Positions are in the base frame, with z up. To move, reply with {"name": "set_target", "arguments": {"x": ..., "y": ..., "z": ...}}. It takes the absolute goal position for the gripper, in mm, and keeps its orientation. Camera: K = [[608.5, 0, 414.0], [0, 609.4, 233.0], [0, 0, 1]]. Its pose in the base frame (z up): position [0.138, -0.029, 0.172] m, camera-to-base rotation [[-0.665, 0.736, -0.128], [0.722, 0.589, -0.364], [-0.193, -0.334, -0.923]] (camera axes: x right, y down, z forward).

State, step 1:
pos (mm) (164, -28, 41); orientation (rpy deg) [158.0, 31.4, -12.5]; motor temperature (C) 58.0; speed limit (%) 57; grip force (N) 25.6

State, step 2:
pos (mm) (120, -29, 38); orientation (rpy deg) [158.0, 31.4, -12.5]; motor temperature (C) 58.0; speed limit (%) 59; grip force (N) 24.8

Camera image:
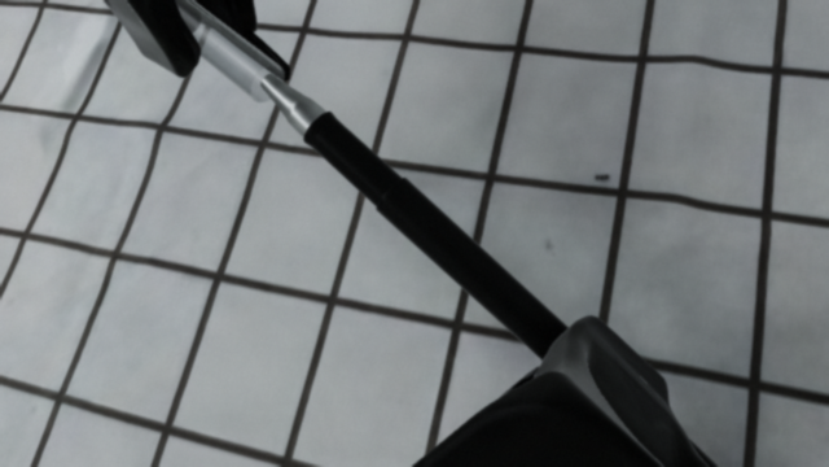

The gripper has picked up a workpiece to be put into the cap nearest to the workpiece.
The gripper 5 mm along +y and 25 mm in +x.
{"name": "set_target", "arguments": {"x": 145, "y": -24, "z": 38}}
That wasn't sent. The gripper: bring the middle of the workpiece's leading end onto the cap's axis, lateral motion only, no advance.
{"name": "set_target", "arguments": {"x": 119, "y": -29, "z": 32}}
